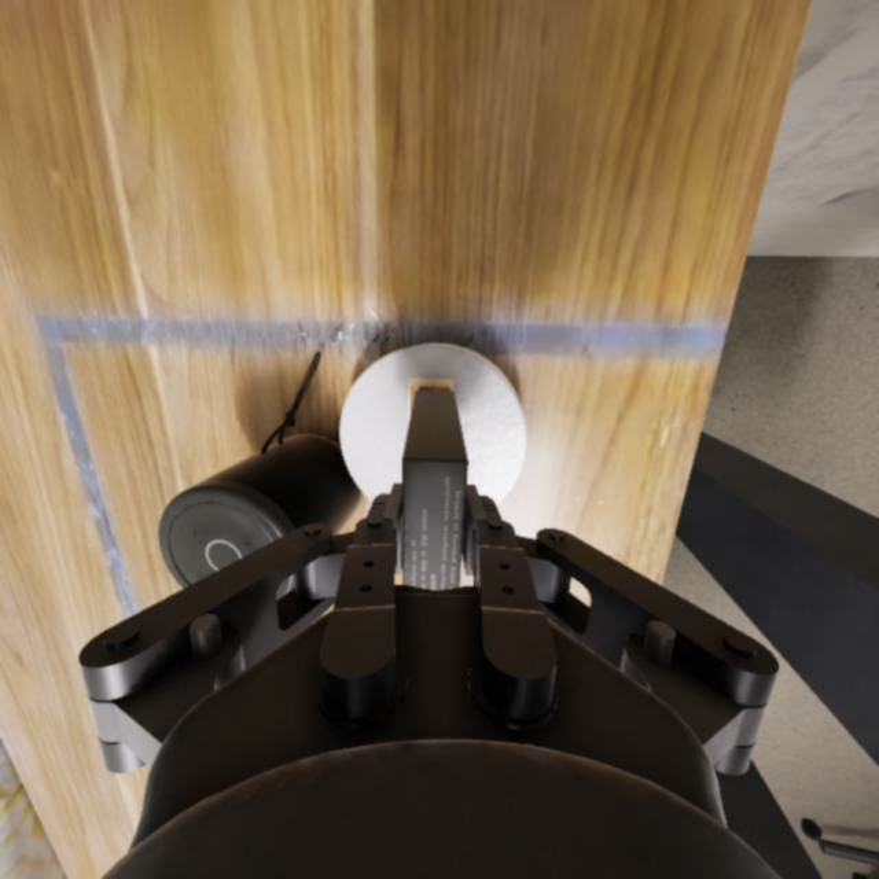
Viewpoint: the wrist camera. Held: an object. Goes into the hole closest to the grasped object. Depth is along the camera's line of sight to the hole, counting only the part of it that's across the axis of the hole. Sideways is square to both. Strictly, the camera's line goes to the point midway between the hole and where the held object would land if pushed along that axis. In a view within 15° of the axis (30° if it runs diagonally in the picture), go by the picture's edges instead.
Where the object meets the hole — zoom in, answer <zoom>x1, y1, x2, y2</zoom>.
<zoom>330, 340, 590, 600</zoom>
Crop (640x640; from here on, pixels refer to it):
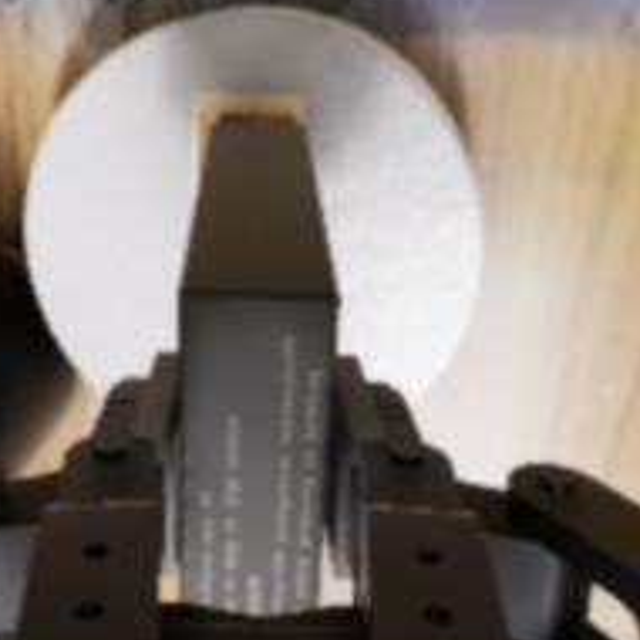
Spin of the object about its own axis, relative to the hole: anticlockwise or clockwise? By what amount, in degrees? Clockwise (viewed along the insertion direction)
1 degree clockwise
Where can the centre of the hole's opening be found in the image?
(246, 253)
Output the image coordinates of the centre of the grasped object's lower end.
(254, 260)
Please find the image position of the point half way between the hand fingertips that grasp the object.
(256, 419)
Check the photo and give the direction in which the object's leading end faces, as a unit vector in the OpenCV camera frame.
[-0.01, -0.38, 0.93]
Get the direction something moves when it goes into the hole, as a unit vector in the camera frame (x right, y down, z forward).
[0.15, -0.29, 0.95]
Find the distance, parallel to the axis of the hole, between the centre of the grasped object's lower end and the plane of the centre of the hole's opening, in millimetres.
5.3 mm
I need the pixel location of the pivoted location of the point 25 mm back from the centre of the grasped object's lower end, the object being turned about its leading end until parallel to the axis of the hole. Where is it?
(235, 294)
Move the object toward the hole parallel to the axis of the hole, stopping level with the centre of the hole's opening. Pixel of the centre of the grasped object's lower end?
(257, 253)
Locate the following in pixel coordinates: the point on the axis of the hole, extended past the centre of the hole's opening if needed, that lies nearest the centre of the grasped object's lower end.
(242, 259)
